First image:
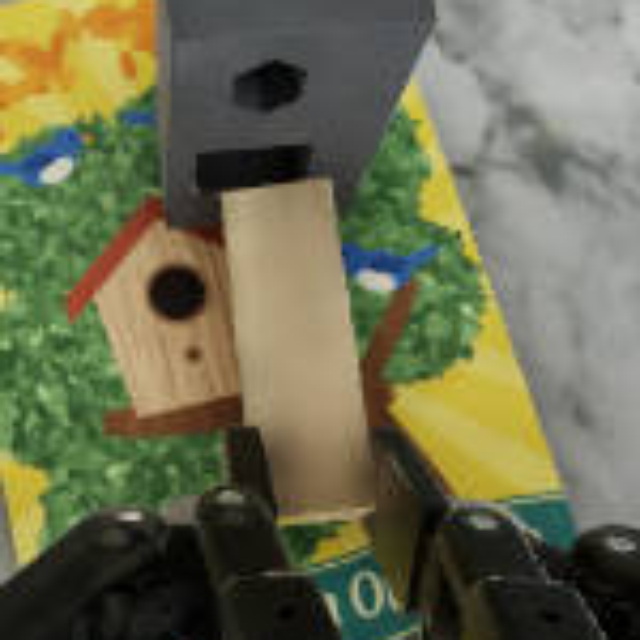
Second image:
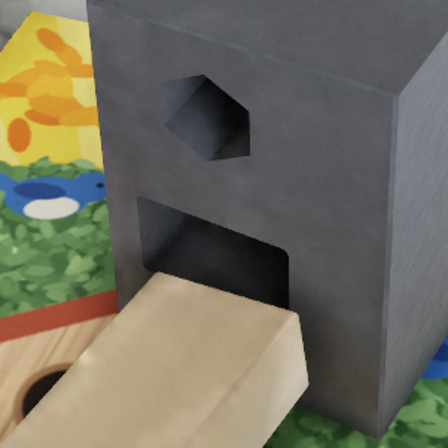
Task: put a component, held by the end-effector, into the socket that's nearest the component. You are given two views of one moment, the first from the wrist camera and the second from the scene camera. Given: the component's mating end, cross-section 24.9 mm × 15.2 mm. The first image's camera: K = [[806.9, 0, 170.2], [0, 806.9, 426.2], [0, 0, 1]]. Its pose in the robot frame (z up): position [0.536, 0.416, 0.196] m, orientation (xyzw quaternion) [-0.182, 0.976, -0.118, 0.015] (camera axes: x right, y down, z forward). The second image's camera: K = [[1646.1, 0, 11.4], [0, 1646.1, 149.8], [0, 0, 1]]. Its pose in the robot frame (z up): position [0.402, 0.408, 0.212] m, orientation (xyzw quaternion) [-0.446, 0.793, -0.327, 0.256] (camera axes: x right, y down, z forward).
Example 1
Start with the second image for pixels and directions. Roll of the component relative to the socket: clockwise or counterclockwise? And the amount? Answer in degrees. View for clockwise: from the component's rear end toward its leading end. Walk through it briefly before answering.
Across its leading end, its midline runs from [163, 304] to [306, 348]
Matched to the socket, that would run from [162, 296] to [306, 356]
So it's rolled about 8° counterclockwise
=> 8 deg counterclockwise

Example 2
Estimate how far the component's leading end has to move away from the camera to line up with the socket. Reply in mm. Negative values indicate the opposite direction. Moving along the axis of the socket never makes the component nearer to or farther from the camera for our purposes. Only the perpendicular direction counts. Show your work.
The second image: leading end at [232, 326], socket at [212, 260]
The first image: leading end at [274, 200], socket at [251, 168]
Let g be the gap along the axis, d the offset away from the second image's camera, and s the offset to the right in the second image
s ≈ 8.4 mm
In the second image it looks 5.9 mm out along the axis: 0.8 g + 0.6 d - 0.01 s = 5.9
In the first image it looks 4.2 mm across the axis (right is positive): -0.6 d + 0.8 s = 4.2
Solving: g = 4.3 mm, d = 4.2 mm
=> -4.2

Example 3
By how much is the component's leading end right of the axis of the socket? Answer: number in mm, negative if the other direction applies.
8.4

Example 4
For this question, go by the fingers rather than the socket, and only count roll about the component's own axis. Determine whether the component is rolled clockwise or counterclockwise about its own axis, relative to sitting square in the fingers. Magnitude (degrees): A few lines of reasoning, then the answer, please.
Across its leading end, its midline runs from [163, 304] to [306, 348]
Square in the fingers, that would run from [162, 296] to [306, 357]
So it's rolled about 8° counterclockwise
=> 8 deg counterclockwise
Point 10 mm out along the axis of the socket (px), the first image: [257, 208]
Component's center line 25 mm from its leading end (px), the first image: [288, 299]
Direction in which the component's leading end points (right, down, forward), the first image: [-0.09, -0.96, 0.26]
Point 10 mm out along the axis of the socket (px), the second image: [178, 303]
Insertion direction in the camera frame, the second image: [0.57, -0.59, 0.57]
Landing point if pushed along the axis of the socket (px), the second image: [246, 307]
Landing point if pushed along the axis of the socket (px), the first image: [272, 183]
